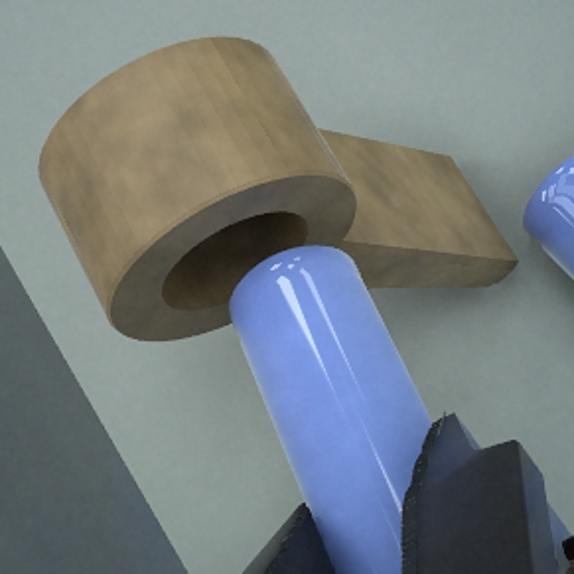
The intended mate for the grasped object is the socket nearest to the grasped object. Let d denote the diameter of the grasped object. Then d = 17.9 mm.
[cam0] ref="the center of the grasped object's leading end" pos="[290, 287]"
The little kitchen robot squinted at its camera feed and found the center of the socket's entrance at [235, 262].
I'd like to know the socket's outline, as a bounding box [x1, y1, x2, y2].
[161, 211, 308, 310]

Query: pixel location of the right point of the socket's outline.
[307, 222]

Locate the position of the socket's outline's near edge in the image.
[217, 231]

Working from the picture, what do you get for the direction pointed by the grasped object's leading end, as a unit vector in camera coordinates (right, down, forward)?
[-0.31, -0.72, 0.62]

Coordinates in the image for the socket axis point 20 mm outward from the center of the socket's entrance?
[304, 387]

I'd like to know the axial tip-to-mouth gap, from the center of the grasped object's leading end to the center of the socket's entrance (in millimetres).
6 mm

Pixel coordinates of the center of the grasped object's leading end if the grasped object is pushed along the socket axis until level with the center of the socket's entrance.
[271, 253]

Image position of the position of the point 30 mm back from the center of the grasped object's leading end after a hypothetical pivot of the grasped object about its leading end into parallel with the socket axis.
[400, 481]

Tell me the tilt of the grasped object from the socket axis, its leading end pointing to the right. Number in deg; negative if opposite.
4.4

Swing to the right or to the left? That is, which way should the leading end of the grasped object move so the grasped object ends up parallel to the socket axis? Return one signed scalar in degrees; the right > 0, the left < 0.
-4.4

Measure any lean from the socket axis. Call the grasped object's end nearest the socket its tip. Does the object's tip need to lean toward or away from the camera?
It needs to lean toward the camera.

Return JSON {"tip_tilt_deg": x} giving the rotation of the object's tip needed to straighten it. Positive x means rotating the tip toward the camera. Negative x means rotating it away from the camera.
{"tip_tilt_deg": 13.5}

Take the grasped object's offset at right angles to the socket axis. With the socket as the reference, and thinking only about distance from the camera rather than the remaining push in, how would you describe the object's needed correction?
Closer to the camera

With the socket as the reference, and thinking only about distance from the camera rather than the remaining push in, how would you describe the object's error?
Further from the camera than the target
